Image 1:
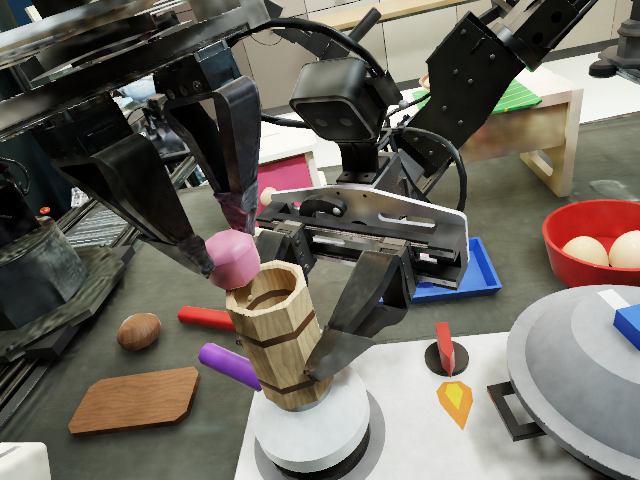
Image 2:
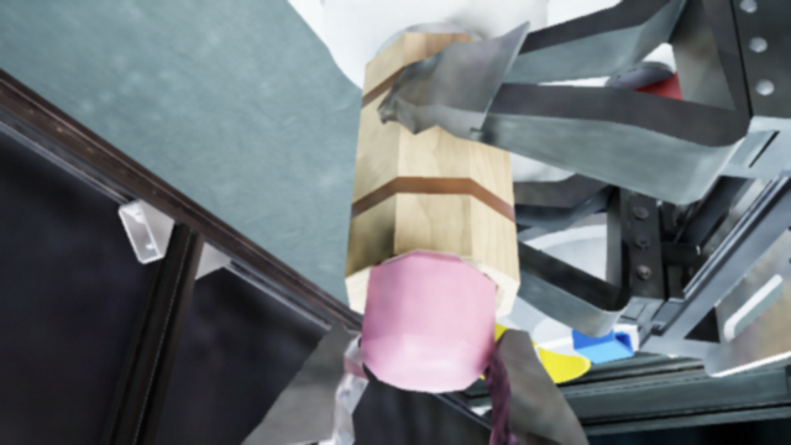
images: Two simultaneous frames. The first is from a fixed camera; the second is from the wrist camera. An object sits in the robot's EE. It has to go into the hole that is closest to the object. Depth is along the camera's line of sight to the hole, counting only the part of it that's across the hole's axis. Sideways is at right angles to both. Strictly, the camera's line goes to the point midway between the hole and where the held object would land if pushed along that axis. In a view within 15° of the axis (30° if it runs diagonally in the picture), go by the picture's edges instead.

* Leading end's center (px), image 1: (238, 276)
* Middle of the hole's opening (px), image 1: (265, 286)
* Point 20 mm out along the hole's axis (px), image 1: (253, 255)
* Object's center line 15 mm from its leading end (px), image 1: (229, 255)
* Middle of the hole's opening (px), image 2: (430, 297)
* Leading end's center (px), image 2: (431, 269)
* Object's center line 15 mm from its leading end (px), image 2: (426, 332)
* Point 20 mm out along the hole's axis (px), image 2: (429, 374)
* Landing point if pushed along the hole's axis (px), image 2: (431, 261)
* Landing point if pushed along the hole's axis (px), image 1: (239, 279)
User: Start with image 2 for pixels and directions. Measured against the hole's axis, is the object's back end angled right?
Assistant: No
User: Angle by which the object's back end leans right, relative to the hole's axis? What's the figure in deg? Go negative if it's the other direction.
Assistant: -3
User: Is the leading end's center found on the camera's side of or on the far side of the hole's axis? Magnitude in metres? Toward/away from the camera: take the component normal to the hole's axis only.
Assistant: 0.018 m to the camera's side
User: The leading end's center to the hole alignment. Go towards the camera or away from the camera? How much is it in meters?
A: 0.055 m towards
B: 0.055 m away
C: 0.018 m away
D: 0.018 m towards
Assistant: C
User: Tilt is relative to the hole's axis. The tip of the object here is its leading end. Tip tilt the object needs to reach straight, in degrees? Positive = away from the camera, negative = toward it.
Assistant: +2°
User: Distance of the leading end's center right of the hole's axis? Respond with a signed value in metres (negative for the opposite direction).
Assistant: 0.000
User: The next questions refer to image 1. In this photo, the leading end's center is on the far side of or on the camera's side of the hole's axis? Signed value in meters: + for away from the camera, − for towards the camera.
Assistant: 0.015
